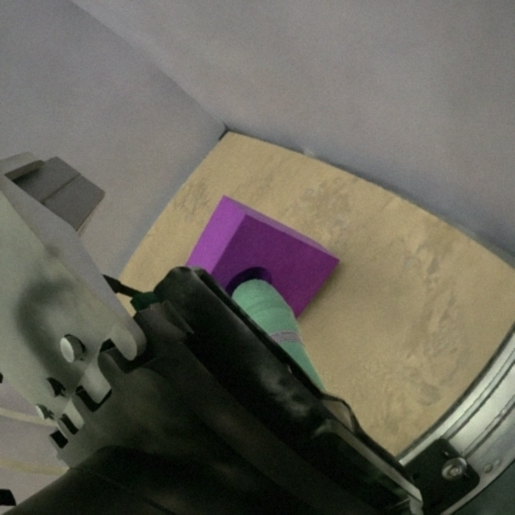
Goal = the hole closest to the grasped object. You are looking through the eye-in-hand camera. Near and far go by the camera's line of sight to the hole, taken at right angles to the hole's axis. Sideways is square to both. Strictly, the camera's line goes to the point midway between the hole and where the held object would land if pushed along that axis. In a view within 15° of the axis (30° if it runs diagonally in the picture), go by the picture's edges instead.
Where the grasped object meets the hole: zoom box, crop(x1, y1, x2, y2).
crop(190, 240, 310, 360)
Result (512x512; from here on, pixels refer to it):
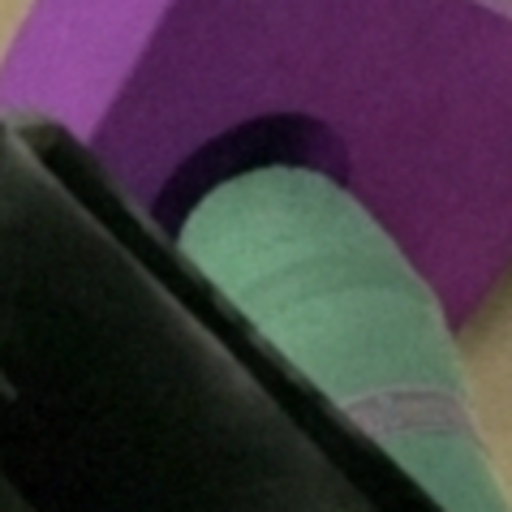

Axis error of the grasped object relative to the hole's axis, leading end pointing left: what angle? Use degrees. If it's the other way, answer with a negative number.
-9

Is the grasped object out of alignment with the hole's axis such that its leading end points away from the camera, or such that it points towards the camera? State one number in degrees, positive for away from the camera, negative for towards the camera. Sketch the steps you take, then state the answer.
If it were straight, the grasped object would be seen about 52° from end-on
It's seen about 43° from end-on
Its tail end leans 52 - 43 = 9° towards the camera, so its leading end points away from the camera
Answer: 9
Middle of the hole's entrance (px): (251, 209)
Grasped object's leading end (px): (261, 231)
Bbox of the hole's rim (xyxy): [143, 112, 350, 296]
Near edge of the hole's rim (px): (202, 144)
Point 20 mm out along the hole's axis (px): (299, 273)
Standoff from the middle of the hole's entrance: 6.2 mm
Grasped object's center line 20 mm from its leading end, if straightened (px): (311, 297)
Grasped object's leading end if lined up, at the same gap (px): (265, 228)
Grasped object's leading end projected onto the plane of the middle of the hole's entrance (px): (247, 211)
